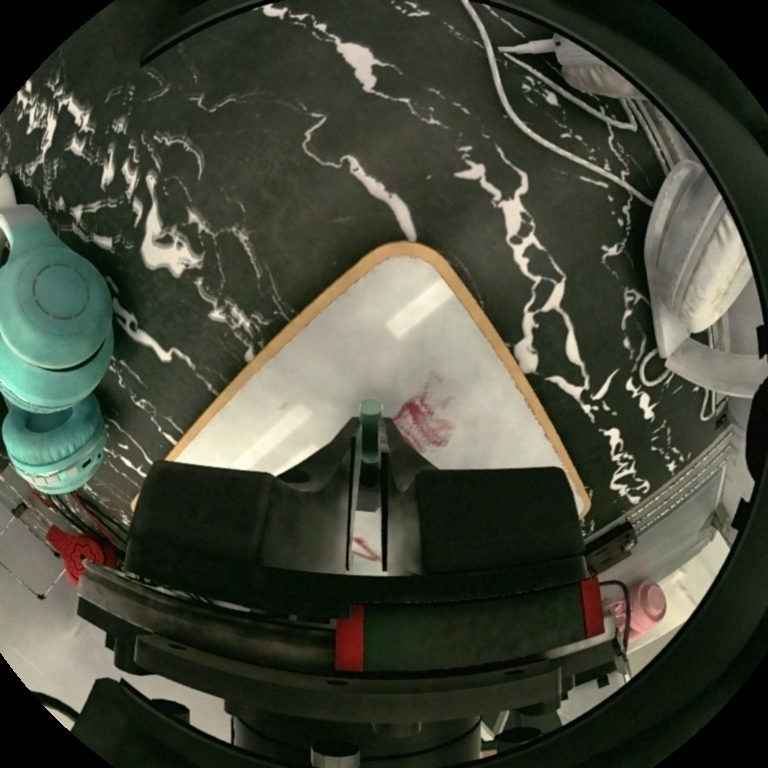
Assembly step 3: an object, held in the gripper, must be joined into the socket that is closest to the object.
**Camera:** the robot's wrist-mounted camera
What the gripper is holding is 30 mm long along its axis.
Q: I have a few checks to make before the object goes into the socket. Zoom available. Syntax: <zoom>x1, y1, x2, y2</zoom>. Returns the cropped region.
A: <zoom>310, 370, 440, 500</zoom>
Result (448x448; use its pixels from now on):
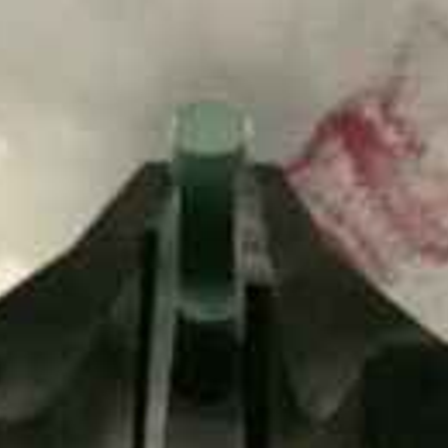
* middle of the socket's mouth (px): x=204, y=363
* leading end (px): x=210, y=292
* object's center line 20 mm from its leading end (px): x=210, y=184
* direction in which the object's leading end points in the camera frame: [-0.02, 0.85, 0.52]
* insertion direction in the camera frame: [-0.10, 0.71, 0.70]
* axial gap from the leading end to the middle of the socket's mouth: 20.9 mm
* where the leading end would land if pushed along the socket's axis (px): x=201, y=363
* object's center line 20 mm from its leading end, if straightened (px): x=220, y=209
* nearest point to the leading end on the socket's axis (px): x=212, y=292
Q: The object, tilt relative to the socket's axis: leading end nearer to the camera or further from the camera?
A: nearer
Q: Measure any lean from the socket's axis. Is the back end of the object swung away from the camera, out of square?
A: Yes
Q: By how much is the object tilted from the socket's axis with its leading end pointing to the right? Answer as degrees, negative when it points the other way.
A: 5
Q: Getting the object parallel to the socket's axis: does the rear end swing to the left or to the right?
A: right
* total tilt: 13°
